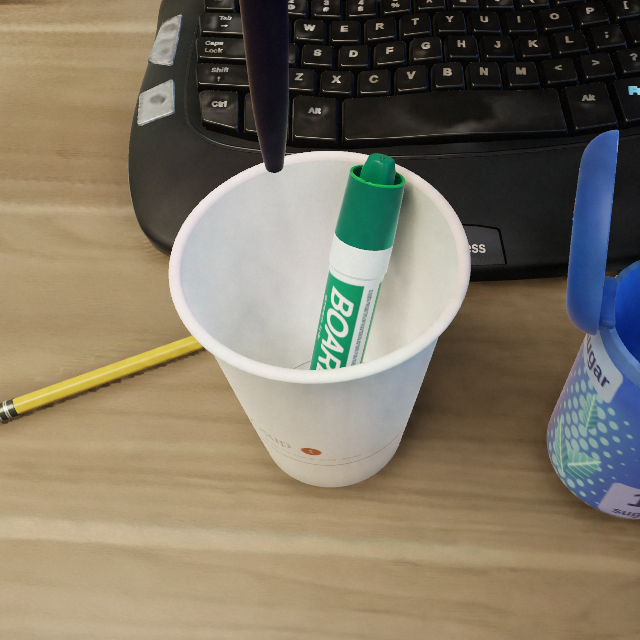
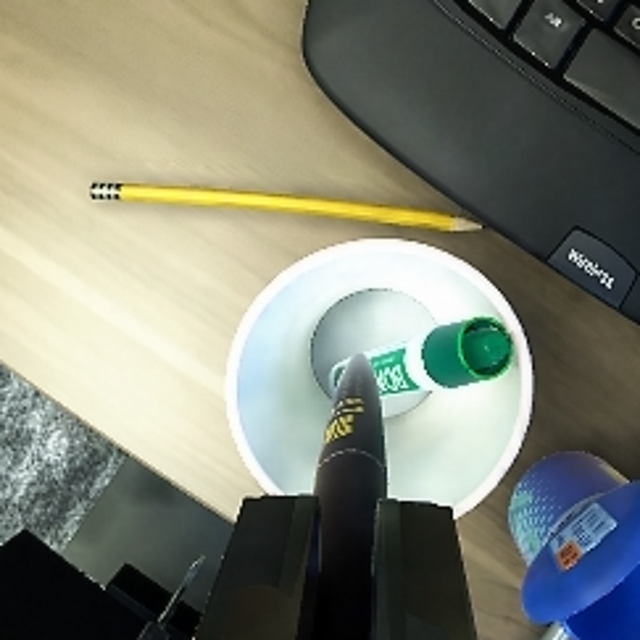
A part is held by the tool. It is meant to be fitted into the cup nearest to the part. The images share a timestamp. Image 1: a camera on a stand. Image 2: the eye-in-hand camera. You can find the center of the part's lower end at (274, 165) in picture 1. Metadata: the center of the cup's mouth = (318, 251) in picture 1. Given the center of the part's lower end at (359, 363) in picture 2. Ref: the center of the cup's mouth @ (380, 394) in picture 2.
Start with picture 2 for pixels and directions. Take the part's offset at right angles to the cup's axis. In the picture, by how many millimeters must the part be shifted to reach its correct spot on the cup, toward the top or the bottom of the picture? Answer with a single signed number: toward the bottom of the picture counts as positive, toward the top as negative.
+12.1 mm

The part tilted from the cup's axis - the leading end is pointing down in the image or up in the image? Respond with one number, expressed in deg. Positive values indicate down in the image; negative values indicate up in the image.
-8

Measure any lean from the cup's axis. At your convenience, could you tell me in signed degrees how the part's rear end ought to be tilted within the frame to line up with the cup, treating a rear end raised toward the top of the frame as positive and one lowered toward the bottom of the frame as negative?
+8°
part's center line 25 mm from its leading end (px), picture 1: (269, 95)
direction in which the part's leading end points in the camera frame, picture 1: [-0.01, 0.50, 0.87]
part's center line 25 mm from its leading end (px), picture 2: (357, 392)
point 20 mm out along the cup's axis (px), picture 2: (381, 407)
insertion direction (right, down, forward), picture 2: [0.09, -0.19, 0.98]
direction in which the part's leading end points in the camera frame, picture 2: [0.08, -0.31, 0.95]
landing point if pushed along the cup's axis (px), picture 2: (361, 351)
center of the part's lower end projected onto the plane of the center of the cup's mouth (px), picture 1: (283, 233)
